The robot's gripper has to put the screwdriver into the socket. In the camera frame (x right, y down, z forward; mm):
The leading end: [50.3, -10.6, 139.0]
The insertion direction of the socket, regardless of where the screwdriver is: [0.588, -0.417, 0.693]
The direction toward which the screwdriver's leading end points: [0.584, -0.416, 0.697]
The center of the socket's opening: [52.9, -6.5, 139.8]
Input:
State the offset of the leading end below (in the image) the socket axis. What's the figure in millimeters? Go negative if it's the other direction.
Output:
-3.9

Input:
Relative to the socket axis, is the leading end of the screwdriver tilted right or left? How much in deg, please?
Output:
0°

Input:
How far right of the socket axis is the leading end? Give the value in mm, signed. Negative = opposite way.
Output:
-3.0

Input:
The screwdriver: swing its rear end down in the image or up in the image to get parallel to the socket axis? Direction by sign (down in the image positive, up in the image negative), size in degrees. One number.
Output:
0
